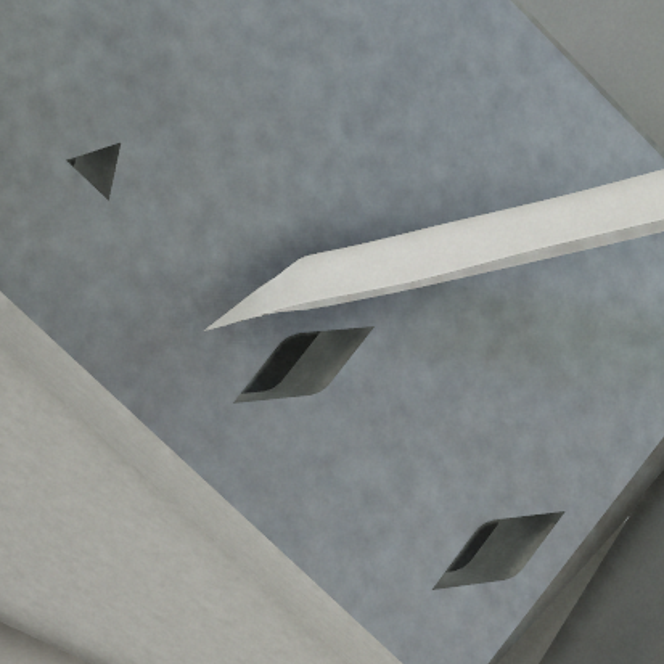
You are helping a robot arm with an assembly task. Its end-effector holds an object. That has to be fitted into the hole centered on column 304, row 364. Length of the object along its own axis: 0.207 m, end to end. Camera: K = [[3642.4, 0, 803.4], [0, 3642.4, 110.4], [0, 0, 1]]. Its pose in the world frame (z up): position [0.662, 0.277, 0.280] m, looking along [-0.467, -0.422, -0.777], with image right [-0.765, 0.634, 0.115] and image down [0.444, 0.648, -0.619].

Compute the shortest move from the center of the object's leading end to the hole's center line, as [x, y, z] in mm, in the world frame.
[-3.5, 6.8, -5.9]
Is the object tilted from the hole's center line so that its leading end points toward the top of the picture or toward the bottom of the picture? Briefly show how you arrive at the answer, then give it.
Leading end at [257, 292]
50 mm back along its center line: [623, 207]
If it were straight, that would be at [513, 297]
The difference has a component of 96.8 px toward the top of the picture
At about 13.49 px/mm, that's 96.8 / 13.49 = 7.2 mm
Its rear end leans asin(7.2 / 50) = 8° that way, so its leading end points toward the bottom of the picture
So: Down
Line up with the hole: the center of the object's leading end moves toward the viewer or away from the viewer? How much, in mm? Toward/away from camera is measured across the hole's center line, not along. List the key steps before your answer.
Leading end at [257, 292], hole at [304, 364]
Gap along the axis ≈ 7.0 mm
Pushed straight in, it lands at [226, 292]
Its miss has a component of 81.3 px toward the viewer
Scale that way ≈ 10.74 px/mm
Offset = 81.3 / 10.74 = 7.6 mm
So: 7.6 mm away
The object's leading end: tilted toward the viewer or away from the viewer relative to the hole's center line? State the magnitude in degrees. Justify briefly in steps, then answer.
If it were straight, the object would be seen about 22° from end-on
It's seen about 34° from end-on
Its rear end leans 34 - 22 = 12° away from the viewer, so its leading end points toward the viewer
So: 12 degrees toward
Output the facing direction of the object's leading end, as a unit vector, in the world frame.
[0.24, -0.62, -0.75]
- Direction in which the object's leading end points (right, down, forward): [-0.66, 0.16, 0.73]
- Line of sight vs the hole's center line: 23 degrees
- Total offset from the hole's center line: 9.7 mm
